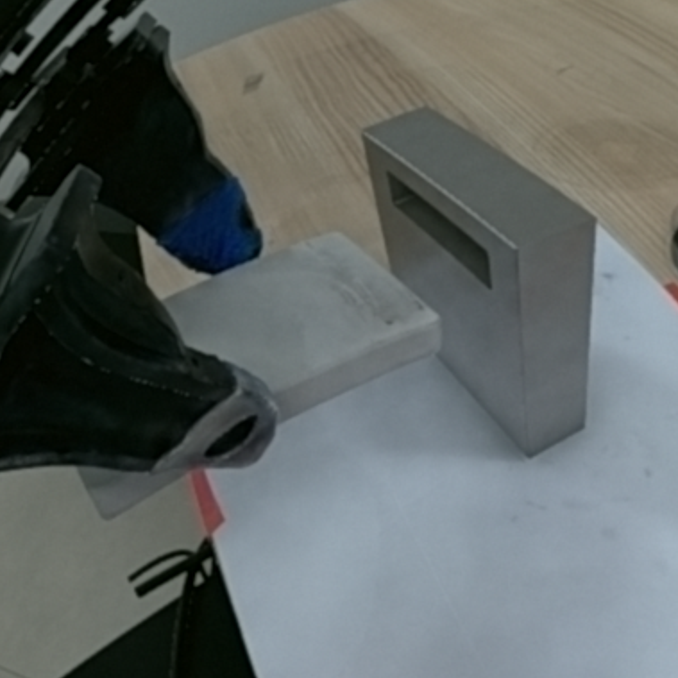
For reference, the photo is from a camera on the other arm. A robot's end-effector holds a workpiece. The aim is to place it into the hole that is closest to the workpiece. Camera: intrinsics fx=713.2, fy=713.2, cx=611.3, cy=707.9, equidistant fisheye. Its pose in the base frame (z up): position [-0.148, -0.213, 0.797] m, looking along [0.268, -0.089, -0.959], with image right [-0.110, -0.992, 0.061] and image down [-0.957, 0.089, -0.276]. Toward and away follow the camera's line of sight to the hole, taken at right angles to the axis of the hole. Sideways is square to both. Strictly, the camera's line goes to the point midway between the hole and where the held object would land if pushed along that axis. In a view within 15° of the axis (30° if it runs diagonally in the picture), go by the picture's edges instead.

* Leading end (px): [388, 284]
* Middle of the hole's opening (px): [435, 224]
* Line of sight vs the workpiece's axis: 64 deg

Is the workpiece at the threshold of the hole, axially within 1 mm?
No
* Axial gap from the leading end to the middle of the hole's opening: 21.1 mm
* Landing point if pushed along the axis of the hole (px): [450, 255]

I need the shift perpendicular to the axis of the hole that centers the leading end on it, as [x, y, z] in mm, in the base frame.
[6.4, 3.9, 8.6]

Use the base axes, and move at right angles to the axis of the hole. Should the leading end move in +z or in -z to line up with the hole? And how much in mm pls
8.6 mm +z

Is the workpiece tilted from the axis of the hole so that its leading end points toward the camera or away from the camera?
Away

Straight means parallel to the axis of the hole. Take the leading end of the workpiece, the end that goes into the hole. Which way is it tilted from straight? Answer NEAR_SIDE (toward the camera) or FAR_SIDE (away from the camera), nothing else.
FAR_SIDE

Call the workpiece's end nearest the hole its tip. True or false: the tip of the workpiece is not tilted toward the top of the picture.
True

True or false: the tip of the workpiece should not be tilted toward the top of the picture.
False

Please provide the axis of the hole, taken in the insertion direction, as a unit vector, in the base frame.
[0.52, -0.86, 0.00]
